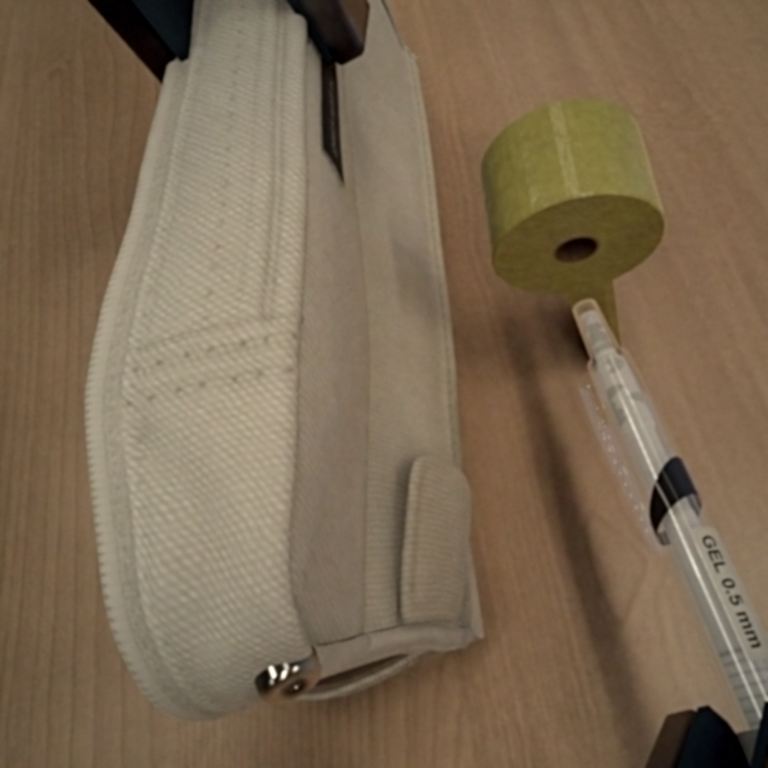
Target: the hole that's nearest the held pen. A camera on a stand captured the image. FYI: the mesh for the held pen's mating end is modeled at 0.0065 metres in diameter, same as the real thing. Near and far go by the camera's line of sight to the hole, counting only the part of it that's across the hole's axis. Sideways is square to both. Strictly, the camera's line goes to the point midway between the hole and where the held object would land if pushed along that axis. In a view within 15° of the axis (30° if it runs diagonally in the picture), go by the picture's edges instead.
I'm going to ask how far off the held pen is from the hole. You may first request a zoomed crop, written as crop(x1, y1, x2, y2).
crop(470, 190, 710, 430)
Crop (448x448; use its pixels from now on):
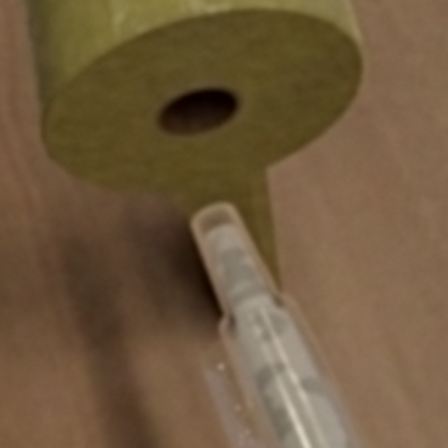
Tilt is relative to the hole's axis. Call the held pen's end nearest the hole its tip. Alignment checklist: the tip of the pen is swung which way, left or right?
left
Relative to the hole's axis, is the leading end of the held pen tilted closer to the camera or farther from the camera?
farther
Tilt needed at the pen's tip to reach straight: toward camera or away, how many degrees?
Toward, 7°
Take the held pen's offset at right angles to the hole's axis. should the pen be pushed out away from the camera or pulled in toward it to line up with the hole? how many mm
pulled in toward the camera, 10.3 mm
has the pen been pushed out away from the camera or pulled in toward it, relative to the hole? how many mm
pushed out away from the camera, 10.3 mm
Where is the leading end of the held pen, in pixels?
(212,216)
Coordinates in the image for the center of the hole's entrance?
(198,111)
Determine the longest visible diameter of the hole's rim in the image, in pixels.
78
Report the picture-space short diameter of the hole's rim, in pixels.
40
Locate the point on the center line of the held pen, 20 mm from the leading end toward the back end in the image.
(270,345)
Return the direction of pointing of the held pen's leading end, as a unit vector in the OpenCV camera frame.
[-0.16, -0.82, 0.55]
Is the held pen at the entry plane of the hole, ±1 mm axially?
no
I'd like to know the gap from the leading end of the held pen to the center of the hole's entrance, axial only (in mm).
9.0
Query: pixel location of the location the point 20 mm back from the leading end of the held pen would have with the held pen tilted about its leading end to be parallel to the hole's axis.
(242,361)
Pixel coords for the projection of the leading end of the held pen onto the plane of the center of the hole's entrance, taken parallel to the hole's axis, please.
(200,156)
